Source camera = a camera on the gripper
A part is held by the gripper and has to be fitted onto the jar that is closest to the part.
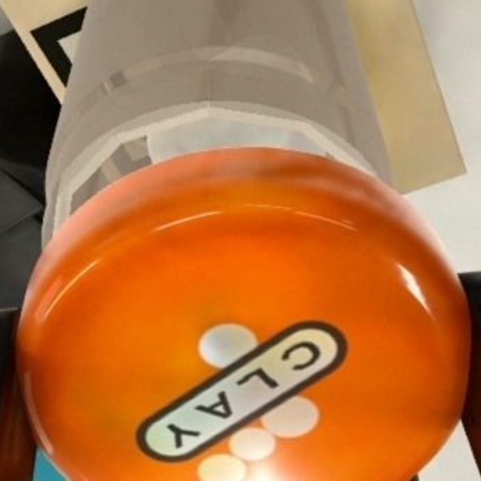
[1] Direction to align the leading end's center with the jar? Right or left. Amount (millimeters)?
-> 3.3 mm left
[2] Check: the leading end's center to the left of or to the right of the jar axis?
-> Right
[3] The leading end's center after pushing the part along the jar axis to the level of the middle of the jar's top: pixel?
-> [239, 246]
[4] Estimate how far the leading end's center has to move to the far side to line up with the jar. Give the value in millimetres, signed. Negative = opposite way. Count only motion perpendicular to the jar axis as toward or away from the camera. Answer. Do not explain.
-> 2.4
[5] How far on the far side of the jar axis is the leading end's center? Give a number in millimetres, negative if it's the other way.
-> -2.4
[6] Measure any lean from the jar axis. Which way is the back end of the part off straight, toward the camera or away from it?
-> Toward the camera, by 4.9°.
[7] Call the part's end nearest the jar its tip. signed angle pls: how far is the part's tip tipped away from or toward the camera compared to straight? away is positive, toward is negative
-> +4.9°
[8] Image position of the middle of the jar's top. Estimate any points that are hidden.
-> [221, 256]
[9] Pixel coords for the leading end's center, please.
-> [242, 335]
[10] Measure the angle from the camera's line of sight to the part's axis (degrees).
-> 40.1
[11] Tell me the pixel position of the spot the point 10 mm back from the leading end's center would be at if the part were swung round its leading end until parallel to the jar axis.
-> [244, 380]
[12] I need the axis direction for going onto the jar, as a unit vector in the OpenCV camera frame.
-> [-0.02, -0.60, 0.80]
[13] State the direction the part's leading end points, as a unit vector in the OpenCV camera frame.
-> [-0.04, -0.53, 0.85]
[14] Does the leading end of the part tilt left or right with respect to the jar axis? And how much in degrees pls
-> 1.5° left
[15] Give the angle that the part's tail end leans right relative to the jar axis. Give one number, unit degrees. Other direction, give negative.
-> 1.5
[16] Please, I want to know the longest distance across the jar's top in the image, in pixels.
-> 340
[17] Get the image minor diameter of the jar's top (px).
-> 261
